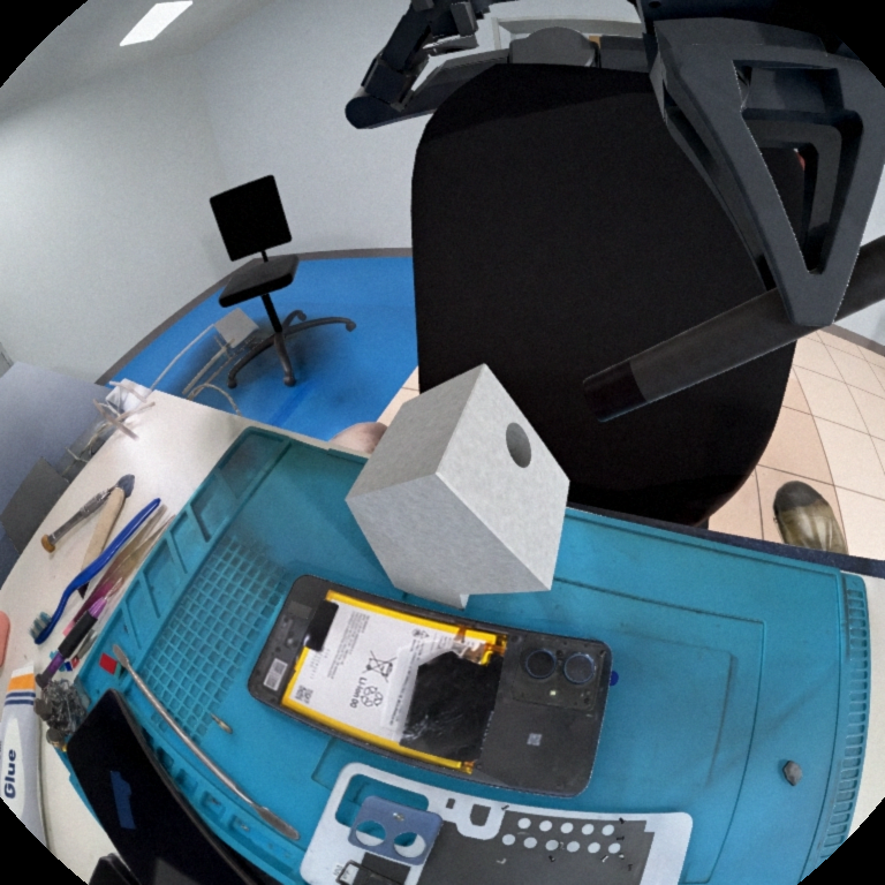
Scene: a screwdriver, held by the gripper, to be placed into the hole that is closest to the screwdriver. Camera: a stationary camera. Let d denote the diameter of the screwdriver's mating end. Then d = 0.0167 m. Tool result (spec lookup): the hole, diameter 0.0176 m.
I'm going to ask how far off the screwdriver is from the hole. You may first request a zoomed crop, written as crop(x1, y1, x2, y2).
crop(460, 290, 750, 580)
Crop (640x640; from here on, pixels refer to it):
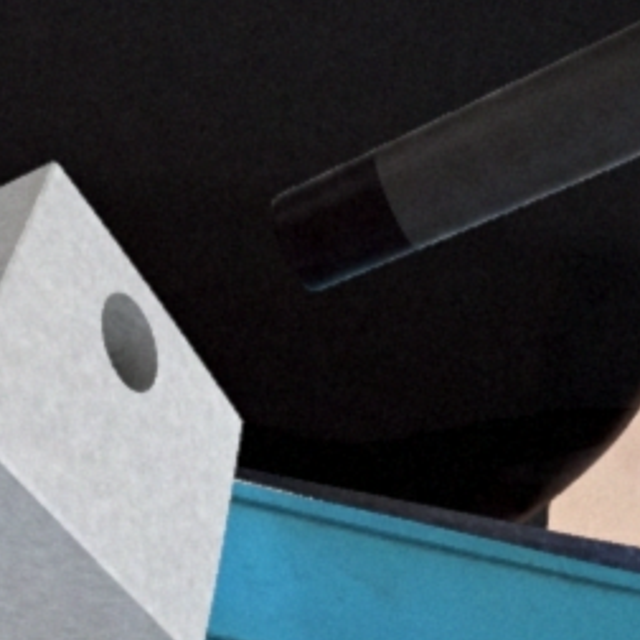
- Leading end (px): [294, 244]
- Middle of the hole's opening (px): [130, 342]
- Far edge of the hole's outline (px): [153, 333]
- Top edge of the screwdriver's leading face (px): [274, 197]
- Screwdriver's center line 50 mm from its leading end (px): [574, 118]
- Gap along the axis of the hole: 30 mm
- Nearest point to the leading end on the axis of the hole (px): [292, 290]
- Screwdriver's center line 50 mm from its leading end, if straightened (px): [583, 142]
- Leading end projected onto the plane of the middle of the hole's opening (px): [141, 297]

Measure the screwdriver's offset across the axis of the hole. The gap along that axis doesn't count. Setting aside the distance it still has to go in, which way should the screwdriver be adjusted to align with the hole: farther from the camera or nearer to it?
Nearer

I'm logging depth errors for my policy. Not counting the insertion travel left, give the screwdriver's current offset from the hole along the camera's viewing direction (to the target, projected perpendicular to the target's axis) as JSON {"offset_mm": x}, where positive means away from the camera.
{"offset_mm": 9}

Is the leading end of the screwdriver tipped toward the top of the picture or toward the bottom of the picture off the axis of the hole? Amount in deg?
Down, 4.2°

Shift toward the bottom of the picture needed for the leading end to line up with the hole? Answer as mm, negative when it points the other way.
+7

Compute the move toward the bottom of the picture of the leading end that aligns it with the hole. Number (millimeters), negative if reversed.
+7

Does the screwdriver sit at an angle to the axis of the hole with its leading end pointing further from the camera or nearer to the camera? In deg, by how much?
Further, 2.0°
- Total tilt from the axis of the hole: 4.6°
